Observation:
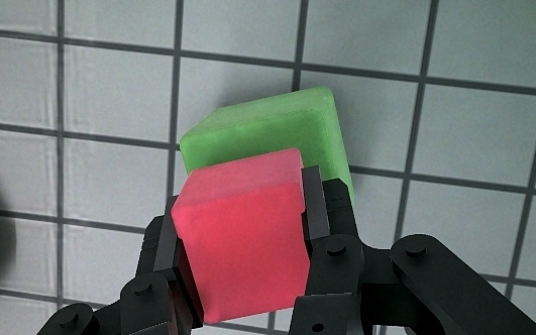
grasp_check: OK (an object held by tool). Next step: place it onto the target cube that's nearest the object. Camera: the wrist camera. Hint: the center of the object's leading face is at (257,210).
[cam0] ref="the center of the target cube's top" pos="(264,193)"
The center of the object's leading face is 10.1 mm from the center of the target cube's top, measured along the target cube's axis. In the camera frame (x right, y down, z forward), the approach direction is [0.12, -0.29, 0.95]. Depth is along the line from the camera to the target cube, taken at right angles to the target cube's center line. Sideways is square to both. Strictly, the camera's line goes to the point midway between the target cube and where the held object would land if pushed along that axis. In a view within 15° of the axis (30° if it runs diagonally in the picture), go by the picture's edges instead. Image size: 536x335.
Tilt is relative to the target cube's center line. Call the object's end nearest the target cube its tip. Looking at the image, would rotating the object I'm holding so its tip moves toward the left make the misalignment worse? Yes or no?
Yes
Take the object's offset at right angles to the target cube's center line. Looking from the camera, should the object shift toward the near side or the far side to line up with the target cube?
Near side
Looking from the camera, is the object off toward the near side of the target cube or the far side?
Far side
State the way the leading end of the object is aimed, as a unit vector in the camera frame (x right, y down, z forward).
[0.03, -0.32, 0.95]
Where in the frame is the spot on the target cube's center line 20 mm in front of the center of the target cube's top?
(254,212)
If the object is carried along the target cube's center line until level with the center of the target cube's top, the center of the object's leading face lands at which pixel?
(262,200)
